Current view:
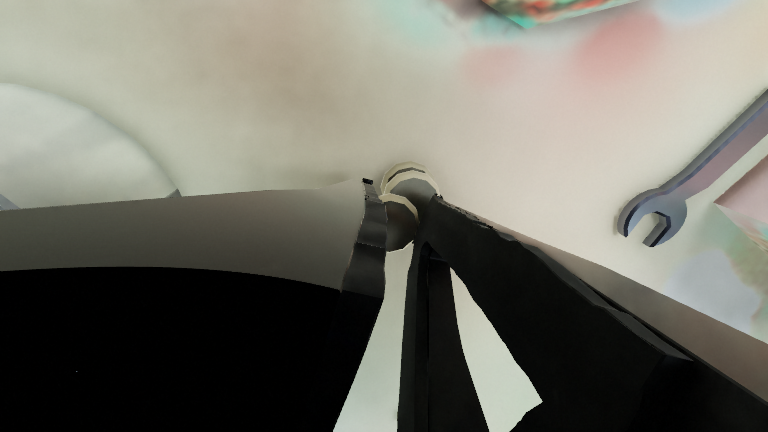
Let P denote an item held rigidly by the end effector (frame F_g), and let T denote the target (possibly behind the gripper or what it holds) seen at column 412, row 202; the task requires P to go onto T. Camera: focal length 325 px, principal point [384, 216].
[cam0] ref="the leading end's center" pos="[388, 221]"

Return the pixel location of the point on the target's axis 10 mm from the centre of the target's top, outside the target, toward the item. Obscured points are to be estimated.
[418, 217]
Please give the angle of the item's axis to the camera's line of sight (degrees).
21°
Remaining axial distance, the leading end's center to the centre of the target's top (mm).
2.4 mm
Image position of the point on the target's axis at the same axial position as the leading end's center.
[414, 205]
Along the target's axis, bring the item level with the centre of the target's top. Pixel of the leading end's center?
[388, 217]
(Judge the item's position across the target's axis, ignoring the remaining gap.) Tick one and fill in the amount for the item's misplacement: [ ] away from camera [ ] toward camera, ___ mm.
Away from camera, 2.5 mm
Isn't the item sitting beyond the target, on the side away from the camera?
Yes
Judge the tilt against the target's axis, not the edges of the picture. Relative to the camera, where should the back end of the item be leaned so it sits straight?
Away from the camera
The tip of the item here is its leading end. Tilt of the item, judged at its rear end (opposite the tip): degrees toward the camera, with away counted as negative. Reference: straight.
5°
